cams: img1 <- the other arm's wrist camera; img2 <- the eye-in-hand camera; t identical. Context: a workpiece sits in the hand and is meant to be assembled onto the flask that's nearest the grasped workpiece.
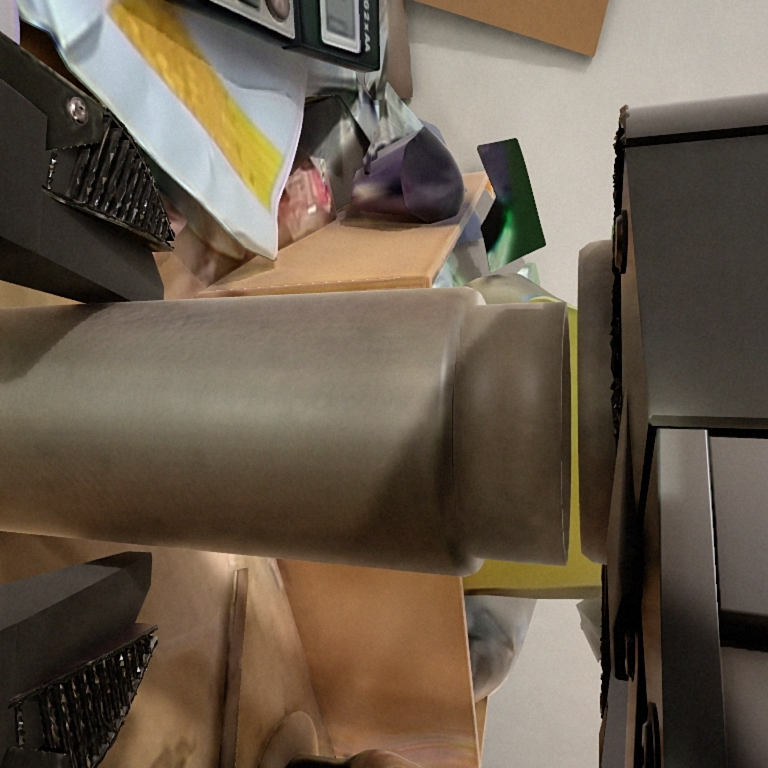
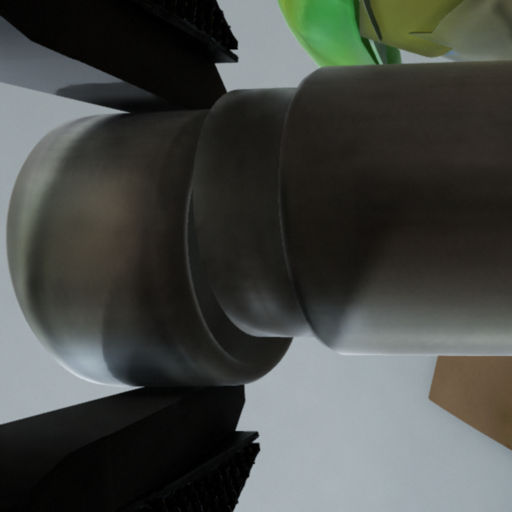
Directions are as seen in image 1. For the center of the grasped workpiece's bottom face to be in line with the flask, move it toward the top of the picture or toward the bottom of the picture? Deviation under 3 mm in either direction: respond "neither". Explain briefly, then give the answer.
Leading end at (581, 401), flask at (567, 434)
Gap along the axis ≈ 2.8 mm
Pushed straight on, it lands at (566, 400)
Its miss has a component of 33.6 px toward the top of the picture
Scale that way ≈ 4.94 px/mm
Offset = 33.6 / 4.94 = 6.8 mm
Answer: down
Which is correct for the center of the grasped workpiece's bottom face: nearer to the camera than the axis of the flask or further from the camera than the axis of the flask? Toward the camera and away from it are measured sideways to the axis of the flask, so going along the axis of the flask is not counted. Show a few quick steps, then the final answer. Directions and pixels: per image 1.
Image 1: leading end at (581, 401), flask at (567, 434)
Image 2: leading end at (253, 249), flask at (257, 216)
Let g be the gap along the axis, d the offset away from image 1's camera, and s the offset downward in image 1
s ≈ -6.8 mm
In image 1 it looks 2.7 mm out along the axis: 1.0 g + 0.04 d = 2.7
In image 2 it looks 7.5 mm across the axis (down is positive): -0.74 d - 0.67 s = 7.5
Solving: g = 2.9 mm, d = -4.0 mm
Answer: nearer
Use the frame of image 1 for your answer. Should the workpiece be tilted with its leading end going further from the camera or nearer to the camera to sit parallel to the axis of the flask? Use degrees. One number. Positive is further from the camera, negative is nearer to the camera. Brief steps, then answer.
If it were straight, the workpiece would be seen about 89° from end-on
It's seen about 89° from end-on
Its tail end leans 89 - 89 = 0°
Answer: 0
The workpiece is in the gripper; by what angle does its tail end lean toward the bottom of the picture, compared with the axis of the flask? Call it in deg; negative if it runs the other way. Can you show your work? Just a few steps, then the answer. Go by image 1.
Leading end at (581, 401)
10 mm back along its center line: (635, 401)
If it were straight, that would be at (635, 401)
The difference has a component of 0.3 px toward the top of the picture
At about 5.16 px/mm, that's 0.3 / 5.16 = 0.1 mm
Its tail end leans asin(0.1 / 10) = 1° that way, so its leading end points toward the bottom of the picture
Answer: -1
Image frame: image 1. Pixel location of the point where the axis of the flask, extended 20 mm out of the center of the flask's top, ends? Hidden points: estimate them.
(673, 436)
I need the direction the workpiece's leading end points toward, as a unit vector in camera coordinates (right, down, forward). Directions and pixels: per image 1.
[-0.95, 0.01, 0.32]
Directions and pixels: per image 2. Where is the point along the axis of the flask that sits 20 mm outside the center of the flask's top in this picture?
(173, 218)
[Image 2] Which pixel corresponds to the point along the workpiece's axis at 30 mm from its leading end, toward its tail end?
(130, 251)
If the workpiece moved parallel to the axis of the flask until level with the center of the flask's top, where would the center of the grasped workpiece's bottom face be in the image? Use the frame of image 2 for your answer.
(265, 249)
